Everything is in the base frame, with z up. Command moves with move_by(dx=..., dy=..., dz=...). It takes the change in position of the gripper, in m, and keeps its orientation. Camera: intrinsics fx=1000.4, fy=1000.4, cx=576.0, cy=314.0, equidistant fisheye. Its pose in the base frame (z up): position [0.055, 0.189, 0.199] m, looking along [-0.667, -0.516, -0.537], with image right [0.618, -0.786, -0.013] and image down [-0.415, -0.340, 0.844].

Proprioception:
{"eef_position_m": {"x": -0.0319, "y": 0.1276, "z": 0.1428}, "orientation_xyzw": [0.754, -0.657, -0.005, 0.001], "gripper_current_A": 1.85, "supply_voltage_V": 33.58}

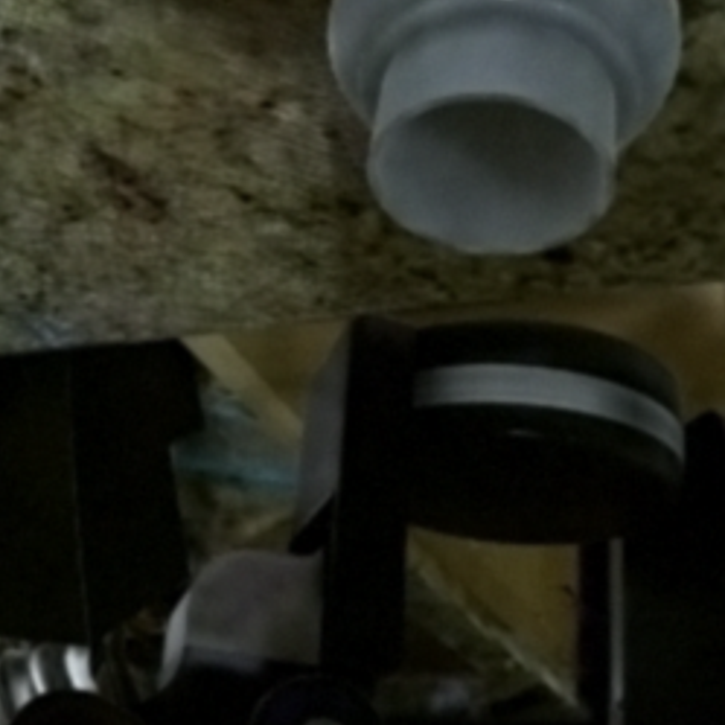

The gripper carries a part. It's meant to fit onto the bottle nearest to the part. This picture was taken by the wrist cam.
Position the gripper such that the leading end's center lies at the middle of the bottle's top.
move_by(dx=0.0073, dy=0.0112, dz=-0.0232)
